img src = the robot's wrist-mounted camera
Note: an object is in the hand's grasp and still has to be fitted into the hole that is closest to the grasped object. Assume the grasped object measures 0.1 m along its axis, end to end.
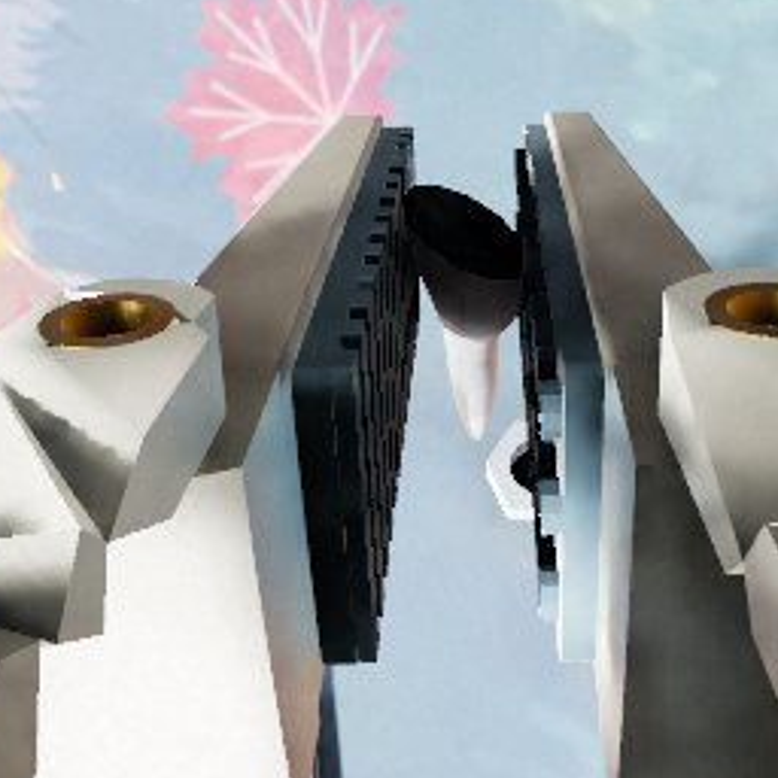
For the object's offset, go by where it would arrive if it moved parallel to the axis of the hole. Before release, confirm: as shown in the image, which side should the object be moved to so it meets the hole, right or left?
Right
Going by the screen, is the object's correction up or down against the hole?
The correction is down on the screen.
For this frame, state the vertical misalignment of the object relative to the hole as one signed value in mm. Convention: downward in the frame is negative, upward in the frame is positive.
+6 mm
